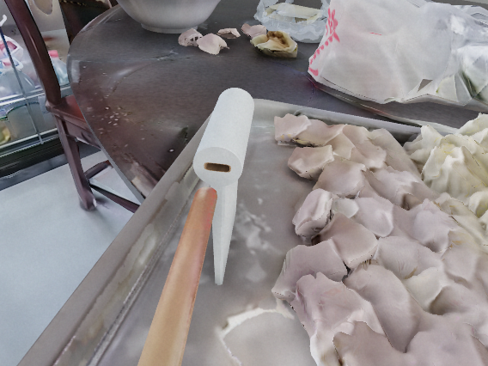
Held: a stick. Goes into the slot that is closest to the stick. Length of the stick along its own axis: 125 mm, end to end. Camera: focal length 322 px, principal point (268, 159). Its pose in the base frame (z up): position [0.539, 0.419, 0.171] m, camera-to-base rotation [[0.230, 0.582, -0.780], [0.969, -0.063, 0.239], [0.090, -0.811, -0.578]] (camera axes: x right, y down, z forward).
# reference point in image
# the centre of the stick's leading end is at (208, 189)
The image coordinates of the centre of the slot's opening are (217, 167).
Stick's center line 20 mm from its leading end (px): (194, 239)
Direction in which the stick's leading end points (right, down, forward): [0.03, -0.59, 0.80]
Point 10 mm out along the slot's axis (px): (211, 186)
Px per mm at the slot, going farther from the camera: 2.3
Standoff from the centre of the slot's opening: 8 mm
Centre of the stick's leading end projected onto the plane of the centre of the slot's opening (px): (212, 174)
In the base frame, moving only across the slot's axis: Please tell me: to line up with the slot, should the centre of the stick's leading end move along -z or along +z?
+z
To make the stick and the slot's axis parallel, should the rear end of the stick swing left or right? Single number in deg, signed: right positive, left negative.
-1
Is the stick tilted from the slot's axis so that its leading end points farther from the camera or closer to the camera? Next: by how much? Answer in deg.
1° closer
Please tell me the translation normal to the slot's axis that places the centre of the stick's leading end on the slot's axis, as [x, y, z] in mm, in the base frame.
[0.4, 1.5, 3.1]
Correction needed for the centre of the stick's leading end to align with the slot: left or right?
Right
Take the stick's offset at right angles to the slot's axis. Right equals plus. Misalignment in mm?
-1 mm
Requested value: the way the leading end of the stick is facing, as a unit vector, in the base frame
[-0.96, 0.26, 0.02]
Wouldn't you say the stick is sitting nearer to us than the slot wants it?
No
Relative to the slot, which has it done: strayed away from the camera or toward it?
away
